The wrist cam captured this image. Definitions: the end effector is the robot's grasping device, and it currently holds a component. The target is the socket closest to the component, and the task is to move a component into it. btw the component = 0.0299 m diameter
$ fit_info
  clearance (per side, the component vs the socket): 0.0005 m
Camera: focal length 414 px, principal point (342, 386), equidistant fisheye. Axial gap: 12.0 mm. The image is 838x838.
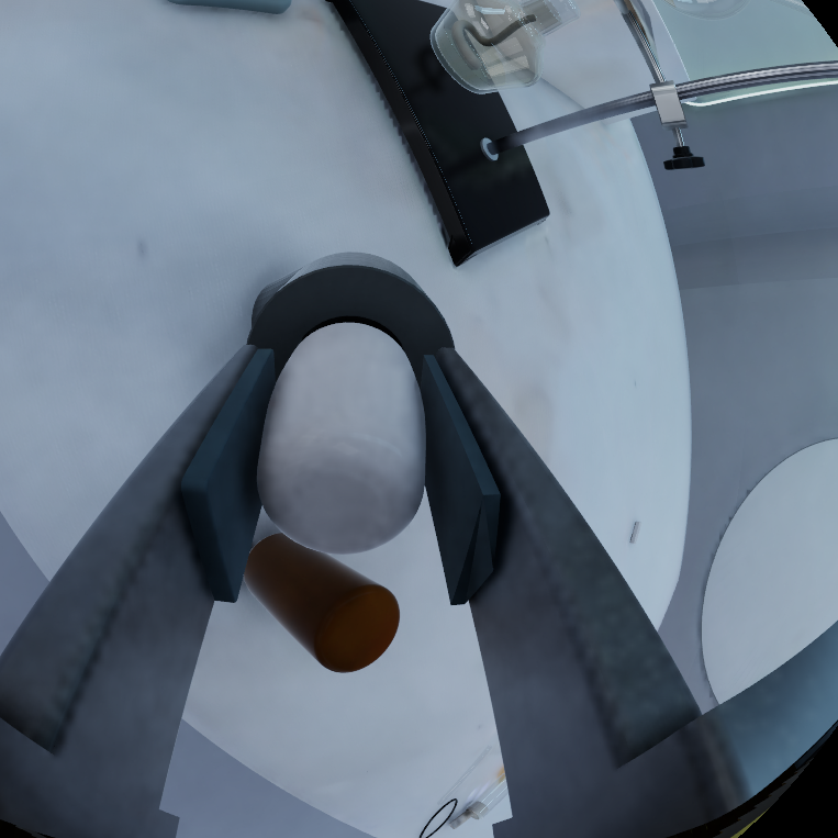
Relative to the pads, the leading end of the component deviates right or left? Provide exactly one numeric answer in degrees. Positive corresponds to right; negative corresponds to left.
1

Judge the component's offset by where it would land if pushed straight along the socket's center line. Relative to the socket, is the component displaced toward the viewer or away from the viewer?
Toward the viewer

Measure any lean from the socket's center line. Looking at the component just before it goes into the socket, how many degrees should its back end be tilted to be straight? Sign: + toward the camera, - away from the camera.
-2°

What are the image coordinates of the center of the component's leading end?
(349, 385)

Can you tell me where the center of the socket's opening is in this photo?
(349, 374)

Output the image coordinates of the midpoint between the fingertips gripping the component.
(347, 398)

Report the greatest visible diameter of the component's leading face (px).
128 px

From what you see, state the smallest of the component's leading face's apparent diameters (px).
119 px

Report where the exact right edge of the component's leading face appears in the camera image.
(413, 388)

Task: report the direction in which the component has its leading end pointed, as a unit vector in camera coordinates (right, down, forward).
[0.05, -0.37, 0.93]

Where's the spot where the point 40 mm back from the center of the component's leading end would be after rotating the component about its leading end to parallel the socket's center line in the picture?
(342, 496)

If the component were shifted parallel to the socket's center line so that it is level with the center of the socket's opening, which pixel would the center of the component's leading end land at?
(350, 366)
